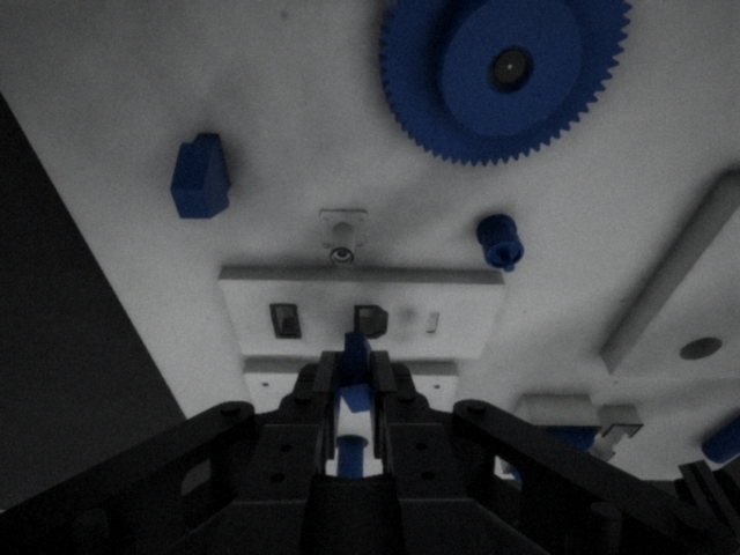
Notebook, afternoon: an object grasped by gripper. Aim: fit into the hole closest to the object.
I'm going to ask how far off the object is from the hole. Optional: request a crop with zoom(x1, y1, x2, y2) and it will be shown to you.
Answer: zoom(310, 270, 440, 400)
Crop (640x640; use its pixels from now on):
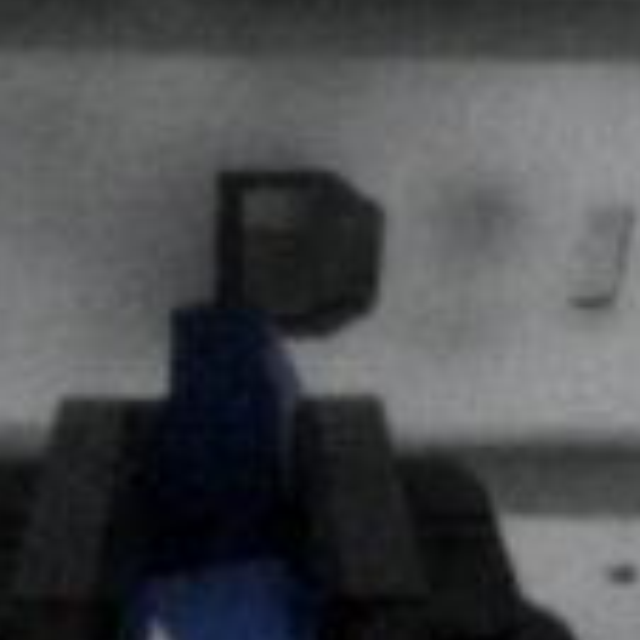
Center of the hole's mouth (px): [297, 260]
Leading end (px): [242, 356]
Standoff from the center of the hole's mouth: 8 mm
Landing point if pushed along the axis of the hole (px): [243, 285]
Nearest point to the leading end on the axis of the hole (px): [298, 330]

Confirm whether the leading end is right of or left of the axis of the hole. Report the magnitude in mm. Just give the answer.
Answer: Left, 5 mm

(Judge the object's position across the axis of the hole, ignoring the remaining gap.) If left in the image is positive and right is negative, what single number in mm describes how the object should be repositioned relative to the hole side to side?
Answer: -5 mm

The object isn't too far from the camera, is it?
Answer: Yes, it is.

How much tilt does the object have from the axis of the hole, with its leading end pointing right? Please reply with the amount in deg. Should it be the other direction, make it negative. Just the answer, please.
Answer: -1
